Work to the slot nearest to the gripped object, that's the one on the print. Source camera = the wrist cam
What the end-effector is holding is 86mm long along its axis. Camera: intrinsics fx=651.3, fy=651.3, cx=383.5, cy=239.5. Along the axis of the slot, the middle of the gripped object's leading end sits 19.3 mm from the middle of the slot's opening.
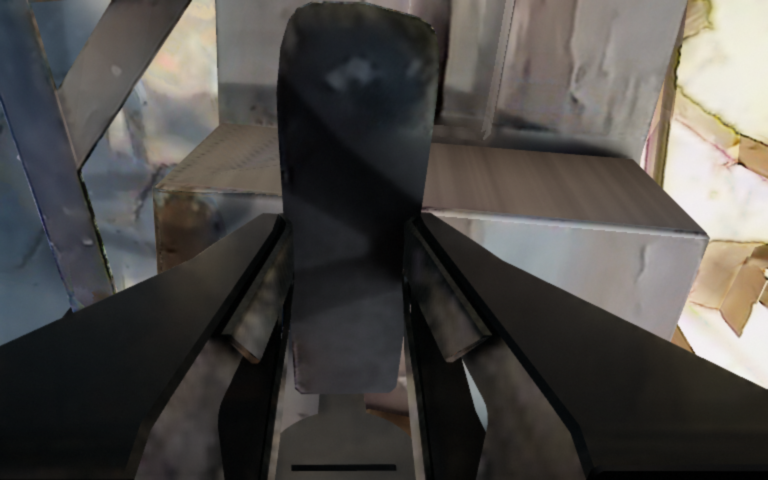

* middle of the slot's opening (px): (343, 467)
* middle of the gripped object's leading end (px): (345, 392)
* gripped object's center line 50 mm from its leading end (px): (352, 209)
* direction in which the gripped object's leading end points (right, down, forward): [-0.06, 0.79, 0.62]
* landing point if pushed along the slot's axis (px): (343, 455)
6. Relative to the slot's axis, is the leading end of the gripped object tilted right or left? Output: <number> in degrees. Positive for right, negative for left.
0
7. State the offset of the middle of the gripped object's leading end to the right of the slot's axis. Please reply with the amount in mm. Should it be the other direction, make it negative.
0
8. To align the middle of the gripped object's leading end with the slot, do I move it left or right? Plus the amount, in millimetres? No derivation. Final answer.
0 mm
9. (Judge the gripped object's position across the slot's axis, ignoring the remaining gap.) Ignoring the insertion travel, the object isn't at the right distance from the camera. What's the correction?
Bring it closer to the camera.
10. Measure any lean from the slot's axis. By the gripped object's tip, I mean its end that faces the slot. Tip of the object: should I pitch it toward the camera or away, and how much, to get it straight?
Toward, 10°
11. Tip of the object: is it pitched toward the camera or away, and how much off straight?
Away, 10°
